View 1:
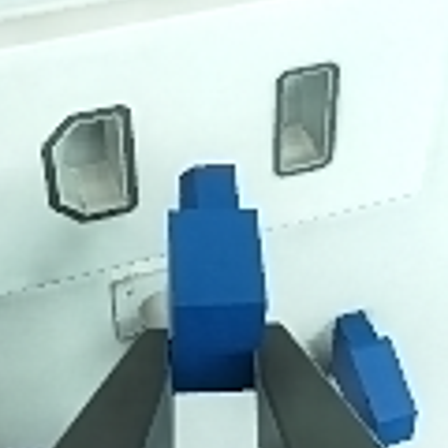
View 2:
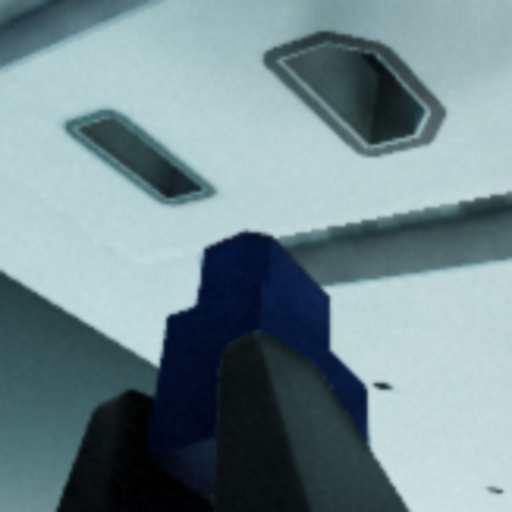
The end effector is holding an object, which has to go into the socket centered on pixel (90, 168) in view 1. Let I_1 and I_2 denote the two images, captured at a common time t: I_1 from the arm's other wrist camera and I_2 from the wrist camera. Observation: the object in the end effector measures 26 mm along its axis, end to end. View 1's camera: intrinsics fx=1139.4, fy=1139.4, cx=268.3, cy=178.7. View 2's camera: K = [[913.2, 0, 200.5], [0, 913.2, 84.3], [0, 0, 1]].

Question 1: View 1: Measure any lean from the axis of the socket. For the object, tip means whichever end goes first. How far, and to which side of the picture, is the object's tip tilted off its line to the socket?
15° to the right

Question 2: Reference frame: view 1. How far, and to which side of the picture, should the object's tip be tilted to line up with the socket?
15° to the left

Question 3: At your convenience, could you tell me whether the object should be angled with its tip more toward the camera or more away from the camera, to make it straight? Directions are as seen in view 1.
Away

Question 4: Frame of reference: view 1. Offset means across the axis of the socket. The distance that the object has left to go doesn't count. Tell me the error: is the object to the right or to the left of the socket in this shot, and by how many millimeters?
To the right, 14.1 millimeters

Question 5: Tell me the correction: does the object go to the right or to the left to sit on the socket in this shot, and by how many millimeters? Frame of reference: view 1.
To the left, 14.1 millimeters

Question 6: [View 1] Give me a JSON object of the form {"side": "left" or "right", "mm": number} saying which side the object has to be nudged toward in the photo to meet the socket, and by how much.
{"side": "left", "mm": 14.1}

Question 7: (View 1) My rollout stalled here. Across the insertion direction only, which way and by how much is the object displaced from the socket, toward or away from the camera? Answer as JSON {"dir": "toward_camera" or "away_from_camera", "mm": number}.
{"dir": "toward_camera", "mm": 1.9}
